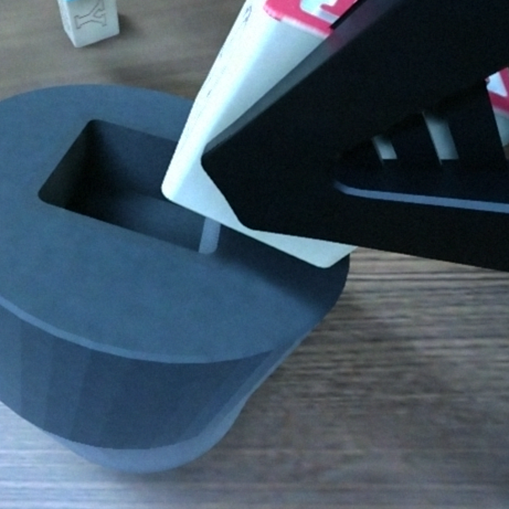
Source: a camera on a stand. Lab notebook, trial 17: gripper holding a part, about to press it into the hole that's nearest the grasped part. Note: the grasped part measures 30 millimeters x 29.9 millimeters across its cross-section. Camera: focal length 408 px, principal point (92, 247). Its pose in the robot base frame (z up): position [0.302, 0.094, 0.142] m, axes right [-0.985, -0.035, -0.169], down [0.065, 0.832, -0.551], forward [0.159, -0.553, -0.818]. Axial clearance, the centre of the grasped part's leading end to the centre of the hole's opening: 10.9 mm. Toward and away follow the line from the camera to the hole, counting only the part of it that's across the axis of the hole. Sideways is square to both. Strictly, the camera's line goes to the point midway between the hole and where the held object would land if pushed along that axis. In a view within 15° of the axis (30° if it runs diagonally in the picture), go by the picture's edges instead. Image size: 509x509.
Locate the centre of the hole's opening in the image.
(143, 175)

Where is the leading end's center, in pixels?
(255, 173)

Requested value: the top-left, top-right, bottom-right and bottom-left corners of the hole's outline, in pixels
(91, 117), (231, 157), (215, 257), (32, 198)

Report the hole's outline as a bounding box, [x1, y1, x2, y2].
[32, 117, 231, 257]

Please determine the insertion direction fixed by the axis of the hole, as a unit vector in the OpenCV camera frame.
[-0.13, 0.69, 0.72]

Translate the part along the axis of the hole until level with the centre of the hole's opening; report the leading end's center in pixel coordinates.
(233, 218)

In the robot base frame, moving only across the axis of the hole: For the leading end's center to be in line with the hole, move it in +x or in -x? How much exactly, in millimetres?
+x, 17.3 mm

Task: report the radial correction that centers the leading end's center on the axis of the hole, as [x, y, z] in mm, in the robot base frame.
[17.3, -10.8, 3.2]

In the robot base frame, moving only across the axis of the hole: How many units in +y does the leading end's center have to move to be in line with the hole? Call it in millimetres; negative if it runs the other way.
-10.8

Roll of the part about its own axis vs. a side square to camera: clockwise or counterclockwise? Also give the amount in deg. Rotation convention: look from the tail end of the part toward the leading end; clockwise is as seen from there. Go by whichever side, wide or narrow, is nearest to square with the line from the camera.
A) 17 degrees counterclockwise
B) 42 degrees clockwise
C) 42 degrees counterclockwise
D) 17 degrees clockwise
A

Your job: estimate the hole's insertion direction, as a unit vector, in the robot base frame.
[0.28, 0.18, -0.94]

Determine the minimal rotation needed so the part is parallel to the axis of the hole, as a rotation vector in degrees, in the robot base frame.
[11, 5, 4]

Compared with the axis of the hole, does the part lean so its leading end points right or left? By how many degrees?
left, 9 degrees

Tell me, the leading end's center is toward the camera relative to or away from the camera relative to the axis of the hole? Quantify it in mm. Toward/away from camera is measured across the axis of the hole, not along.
toward, 4.0 mm

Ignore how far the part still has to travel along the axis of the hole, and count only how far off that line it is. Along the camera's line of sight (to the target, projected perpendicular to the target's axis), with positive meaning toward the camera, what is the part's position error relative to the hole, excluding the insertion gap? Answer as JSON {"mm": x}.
{"mm": 4.0}

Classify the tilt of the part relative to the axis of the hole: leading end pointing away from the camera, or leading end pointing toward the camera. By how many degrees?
away, 9 degrees

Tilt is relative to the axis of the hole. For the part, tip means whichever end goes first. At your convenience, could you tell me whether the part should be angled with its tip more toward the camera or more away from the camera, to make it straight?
Toward

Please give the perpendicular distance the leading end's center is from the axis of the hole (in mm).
20.6 mm
